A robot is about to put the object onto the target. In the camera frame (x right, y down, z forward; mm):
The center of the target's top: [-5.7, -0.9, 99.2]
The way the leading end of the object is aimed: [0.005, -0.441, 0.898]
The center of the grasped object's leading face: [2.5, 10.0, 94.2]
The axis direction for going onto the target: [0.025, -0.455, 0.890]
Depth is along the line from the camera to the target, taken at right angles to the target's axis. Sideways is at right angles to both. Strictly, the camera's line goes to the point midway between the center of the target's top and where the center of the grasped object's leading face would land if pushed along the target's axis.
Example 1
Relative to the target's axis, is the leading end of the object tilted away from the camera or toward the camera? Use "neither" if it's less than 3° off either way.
neither

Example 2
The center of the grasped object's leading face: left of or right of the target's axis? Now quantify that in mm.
right, 8.9 mm

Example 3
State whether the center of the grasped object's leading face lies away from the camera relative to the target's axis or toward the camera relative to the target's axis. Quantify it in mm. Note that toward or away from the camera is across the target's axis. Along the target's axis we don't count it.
away, 6.8 mm

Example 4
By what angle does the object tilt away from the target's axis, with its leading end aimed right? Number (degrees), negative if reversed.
-1
